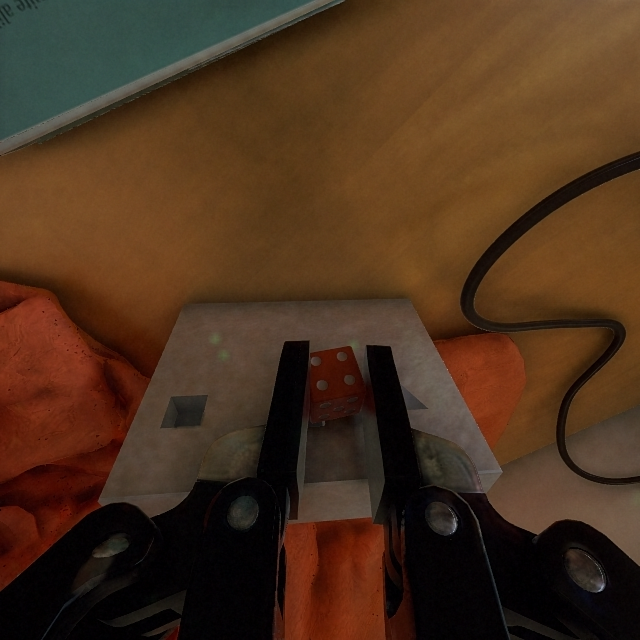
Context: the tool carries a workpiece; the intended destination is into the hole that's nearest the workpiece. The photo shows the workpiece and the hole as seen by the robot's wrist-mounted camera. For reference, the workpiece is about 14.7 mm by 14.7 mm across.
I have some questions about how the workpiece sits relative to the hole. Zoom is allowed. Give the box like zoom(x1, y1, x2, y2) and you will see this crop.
zoom(250, 290, 470, 510)
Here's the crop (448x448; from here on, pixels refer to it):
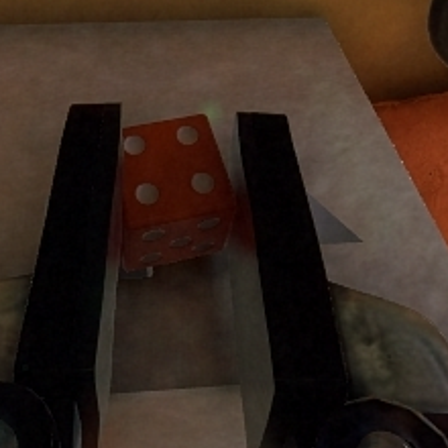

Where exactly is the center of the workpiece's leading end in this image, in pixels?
[162, 215]

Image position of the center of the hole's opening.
[96, 234]

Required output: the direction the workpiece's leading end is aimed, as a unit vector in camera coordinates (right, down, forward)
[-0.03, 0.63, 0.78]

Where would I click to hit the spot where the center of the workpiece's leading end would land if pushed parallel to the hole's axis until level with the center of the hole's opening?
[160, 242]

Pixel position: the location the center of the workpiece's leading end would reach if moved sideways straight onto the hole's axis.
[95, 207]

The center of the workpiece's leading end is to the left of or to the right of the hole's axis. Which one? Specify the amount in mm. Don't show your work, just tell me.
10.0 mm right

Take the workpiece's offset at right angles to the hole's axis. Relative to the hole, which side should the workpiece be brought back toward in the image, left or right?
Left

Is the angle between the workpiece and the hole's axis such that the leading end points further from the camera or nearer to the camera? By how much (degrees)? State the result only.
13.1 degrees further

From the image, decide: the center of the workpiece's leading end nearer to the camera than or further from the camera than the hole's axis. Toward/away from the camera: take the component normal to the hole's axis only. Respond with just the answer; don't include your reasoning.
Nearer

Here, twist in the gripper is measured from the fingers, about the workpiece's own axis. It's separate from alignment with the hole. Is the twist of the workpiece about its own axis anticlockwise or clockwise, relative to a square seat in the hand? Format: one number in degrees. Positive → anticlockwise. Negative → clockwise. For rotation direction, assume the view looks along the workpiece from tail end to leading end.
+14.7

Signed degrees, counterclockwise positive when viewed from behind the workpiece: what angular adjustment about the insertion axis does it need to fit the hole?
-8.7

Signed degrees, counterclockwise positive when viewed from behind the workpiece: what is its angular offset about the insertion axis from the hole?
+8.7
